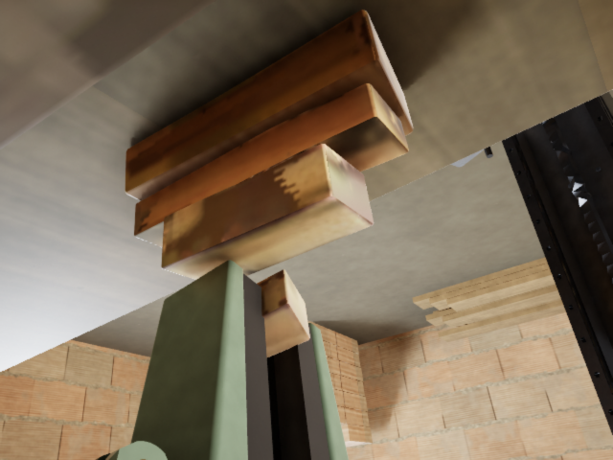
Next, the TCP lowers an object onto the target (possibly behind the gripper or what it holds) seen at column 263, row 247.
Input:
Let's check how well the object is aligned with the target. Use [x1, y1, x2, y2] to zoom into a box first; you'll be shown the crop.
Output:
[10, 20, 390, 400]
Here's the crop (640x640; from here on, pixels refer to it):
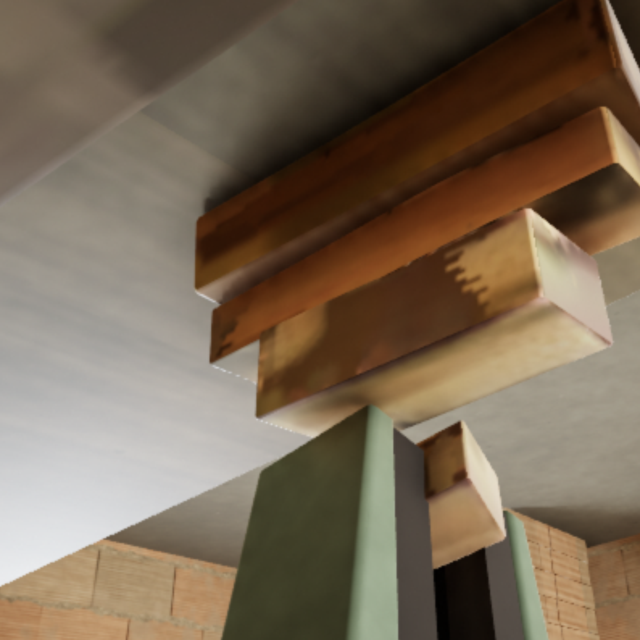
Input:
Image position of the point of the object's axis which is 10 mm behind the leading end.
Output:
[430, 524]
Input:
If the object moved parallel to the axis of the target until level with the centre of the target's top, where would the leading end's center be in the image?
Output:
[425, 448]
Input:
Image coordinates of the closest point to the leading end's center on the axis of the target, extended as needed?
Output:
[429, 410]
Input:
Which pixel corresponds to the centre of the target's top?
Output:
[428, 384]
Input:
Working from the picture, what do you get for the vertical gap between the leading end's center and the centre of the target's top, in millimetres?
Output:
3.9
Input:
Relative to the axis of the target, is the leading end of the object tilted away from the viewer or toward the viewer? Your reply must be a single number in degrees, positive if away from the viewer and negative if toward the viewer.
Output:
18.5
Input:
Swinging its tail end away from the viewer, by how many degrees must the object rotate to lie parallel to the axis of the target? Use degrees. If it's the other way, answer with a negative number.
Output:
18.5
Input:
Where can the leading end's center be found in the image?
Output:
[426, 471]
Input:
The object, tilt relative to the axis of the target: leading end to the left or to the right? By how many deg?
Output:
0.9° left
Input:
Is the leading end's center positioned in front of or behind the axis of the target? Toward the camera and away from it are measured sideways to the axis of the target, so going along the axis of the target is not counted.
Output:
behind
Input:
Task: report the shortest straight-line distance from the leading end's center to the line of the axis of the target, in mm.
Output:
21.4
